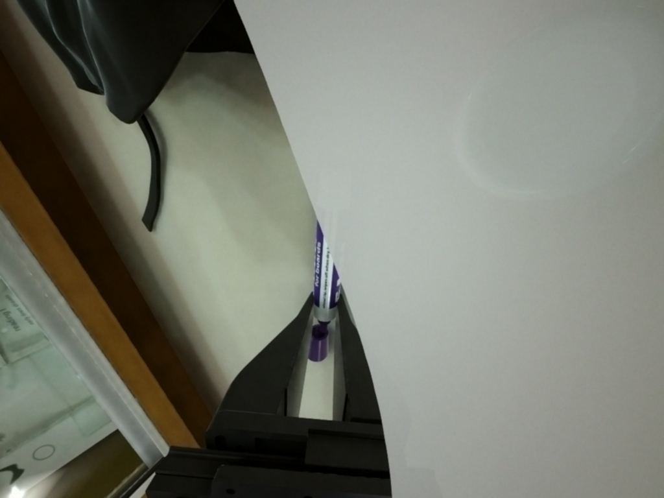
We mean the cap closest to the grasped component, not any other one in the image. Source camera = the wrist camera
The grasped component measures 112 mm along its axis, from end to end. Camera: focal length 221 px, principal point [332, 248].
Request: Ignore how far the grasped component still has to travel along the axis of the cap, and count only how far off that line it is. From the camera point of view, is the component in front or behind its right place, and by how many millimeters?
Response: In front, 5.9 mm
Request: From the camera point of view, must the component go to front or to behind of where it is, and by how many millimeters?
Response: To behind, 5.9 mm
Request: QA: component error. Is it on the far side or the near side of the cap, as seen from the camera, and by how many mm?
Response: Near side, 5.9 mm
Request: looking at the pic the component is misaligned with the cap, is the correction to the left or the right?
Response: to the left
